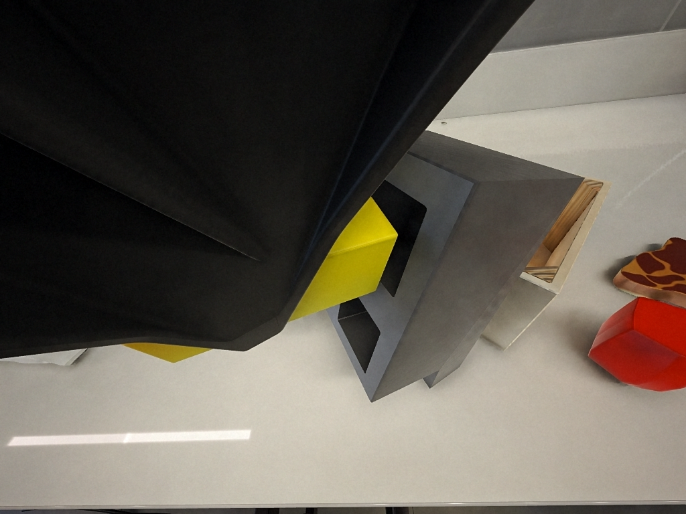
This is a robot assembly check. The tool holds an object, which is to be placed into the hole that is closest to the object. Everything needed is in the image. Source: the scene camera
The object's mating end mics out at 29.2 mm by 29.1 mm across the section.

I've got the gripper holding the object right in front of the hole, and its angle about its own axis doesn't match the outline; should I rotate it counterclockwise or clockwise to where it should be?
Rotate it 15° counterclockwise.

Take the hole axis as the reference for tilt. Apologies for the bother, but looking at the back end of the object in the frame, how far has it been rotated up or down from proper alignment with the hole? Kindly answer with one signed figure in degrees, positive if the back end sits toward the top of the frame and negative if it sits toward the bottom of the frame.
-8°

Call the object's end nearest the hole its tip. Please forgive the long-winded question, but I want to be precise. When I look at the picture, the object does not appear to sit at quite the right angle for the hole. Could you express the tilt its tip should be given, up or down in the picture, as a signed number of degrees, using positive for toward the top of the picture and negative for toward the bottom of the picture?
-8°

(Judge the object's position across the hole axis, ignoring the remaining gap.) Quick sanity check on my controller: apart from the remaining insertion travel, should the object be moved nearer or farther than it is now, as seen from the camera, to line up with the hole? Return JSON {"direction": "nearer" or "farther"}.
{"direction": "nearer"}

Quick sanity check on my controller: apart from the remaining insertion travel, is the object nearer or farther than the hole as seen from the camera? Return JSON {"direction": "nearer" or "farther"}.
{"direction": "farther"}

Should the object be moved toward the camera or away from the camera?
toward the camera

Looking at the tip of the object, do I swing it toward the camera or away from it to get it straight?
Away

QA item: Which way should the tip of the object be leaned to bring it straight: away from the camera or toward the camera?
The tip should be leaned 7° away from the camera.

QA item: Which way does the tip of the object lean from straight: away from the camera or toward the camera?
The tip leans 7° toward the camera.
